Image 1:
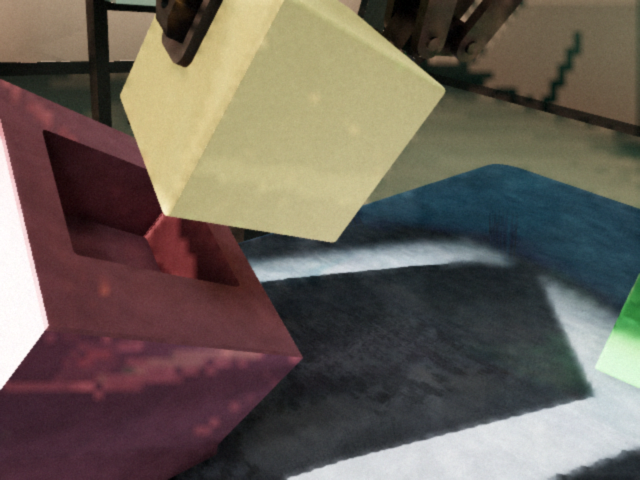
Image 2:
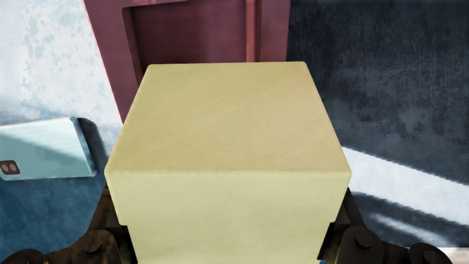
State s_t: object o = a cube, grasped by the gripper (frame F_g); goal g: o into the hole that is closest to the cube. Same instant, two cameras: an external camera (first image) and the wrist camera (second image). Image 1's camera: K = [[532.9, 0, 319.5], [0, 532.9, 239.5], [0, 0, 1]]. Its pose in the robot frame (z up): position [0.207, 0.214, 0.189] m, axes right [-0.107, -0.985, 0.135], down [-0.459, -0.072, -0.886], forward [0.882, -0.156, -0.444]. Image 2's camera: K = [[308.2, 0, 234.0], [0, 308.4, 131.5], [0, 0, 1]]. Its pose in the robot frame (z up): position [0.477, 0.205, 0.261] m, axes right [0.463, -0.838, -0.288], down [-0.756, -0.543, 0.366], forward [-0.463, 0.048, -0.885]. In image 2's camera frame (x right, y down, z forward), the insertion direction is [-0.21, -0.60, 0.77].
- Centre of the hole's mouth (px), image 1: [143, 211]
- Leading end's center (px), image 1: [227, 172]
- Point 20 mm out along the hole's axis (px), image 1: [170, 174]
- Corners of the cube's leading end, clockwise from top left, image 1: [112, 93], [267, 145], [339, 249], [163, 216]
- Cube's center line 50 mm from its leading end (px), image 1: [294, 57]
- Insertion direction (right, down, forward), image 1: [-0.64, 0.71, 0.29]
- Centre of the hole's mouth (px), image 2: [198, 67]
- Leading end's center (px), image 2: [225, 125]
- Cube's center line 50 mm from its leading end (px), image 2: [227, 200]
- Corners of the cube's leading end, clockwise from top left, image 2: [143, 61], [305, 60], [286, 173], [163, 175]
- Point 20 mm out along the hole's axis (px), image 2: [203, 83]
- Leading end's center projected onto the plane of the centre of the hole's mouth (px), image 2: [214, 90]
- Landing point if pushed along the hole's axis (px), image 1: [171, 242]
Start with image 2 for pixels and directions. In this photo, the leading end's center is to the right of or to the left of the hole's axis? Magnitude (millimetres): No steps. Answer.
Right, 5 mm
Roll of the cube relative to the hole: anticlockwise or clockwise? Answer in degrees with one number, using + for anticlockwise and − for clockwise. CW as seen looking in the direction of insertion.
-3
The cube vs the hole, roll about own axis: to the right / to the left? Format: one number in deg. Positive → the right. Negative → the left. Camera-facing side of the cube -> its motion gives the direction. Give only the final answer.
3
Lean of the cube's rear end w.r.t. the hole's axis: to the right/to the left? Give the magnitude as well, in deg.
Left, 9 deg
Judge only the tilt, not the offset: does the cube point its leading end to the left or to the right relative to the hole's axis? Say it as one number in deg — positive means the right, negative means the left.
9
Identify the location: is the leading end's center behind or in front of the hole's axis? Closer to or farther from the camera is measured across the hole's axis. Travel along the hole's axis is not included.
Behind
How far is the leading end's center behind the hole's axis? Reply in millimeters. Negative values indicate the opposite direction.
18
